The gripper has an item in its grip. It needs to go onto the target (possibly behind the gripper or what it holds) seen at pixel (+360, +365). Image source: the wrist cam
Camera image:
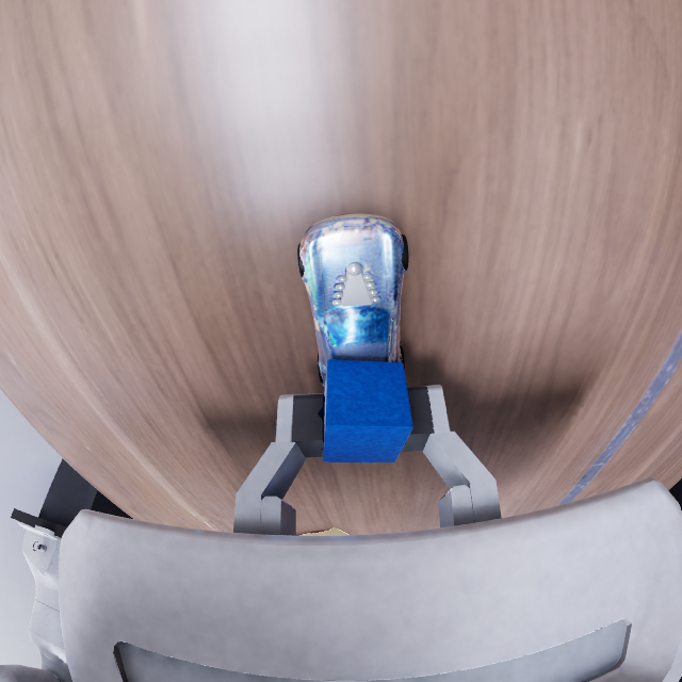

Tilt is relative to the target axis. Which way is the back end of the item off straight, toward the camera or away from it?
Away from the camera, by 5.8°.

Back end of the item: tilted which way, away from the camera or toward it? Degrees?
Away from the camera, 5.8°

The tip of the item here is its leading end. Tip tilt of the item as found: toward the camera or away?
As found, the tip is tilted 5.8° toward the camera.

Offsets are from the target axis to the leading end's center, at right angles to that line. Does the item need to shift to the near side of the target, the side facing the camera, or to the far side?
near

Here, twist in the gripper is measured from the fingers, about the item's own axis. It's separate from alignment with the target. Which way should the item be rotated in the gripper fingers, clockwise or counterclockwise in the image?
Counterclockwise
